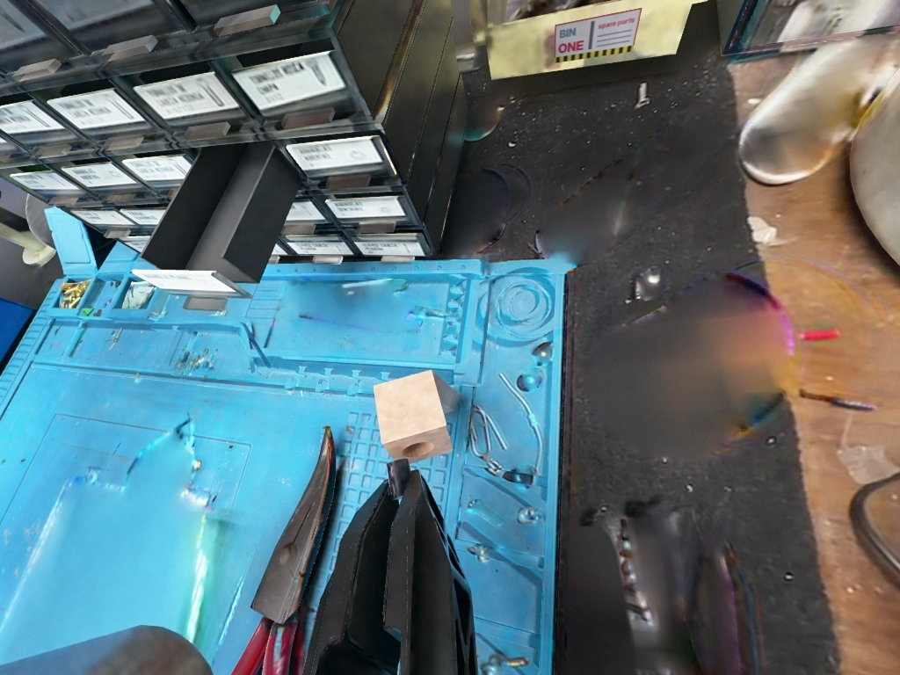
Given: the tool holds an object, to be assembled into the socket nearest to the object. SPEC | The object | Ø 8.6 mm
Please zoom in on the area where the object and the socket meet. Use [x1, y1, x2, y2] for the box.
[330, 410, 450, 530]
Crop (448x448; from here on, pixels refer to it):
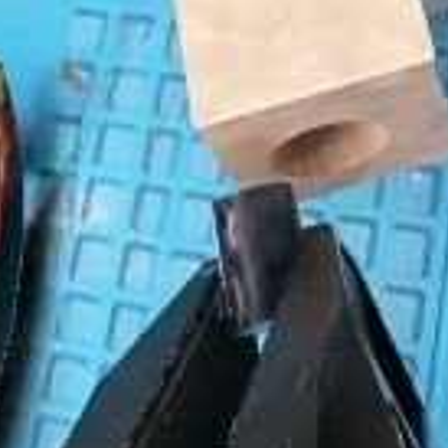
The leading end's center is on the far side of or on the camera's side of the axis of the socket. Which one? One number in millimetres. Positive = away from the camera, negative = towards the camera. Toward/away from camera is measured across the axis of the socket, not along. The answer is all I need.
-1
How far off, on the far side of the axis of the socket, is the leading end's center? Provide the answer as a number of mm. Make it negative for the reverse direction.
-1
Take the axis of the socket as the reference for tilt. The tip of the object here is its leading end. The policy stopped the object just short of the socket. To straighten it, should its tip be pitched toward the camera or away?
Its tip should be pitched away from the camera.
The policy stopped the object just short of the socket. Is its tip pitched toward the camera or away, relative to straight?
Its tip is pitched toward the camera.
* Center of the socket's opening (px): [328, 149]
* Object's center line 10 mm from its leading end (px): [270, 298]
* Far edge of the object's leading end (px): [254, 203]
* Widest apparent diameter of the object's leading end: 86 px
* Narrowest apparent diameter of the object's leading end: 16 px
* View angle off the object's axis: 80°
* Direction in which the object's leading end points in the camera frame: [-0.26, -0.85, 0.46]
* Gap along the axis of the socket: 3 mm
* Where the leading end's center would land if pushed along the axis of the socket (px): [246, 167]
